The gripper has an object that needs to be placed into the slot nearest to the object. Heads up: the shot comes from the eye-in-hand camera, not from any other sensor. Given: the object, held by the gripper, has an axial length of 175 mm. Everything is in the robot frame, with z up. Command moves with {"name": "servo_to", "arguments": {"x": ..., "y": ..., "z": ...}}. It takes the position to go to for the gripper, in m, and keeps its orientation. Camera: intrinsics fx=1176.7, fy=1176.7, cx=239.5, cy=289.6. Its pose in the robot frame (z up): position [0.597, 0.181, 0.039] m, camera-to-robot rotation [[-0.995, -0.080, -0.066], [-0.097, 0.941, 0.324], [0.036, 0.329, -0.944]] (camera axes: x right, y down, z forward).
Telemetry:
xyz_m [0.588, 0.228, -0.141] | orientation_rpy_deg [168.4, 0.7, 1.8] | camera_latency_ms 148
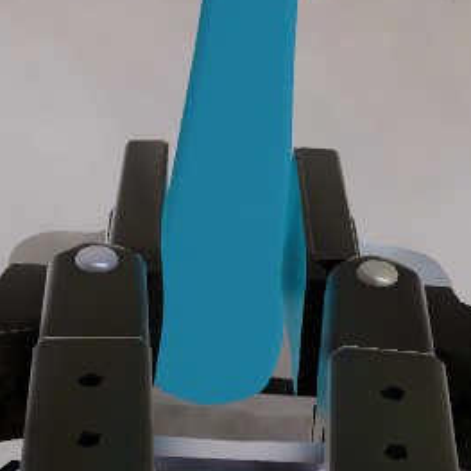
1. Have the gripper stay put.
{"name": "servo_to", "arguments": {"x": 0.588, "y": 0.228, "z": -0.141}}

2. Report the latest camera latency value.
148 ms

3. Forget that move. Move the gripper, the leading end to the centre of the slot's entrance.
{"name": "servo_to", "arguments": {"x": 0.581, "y": 0.230, "z": -0.152}}
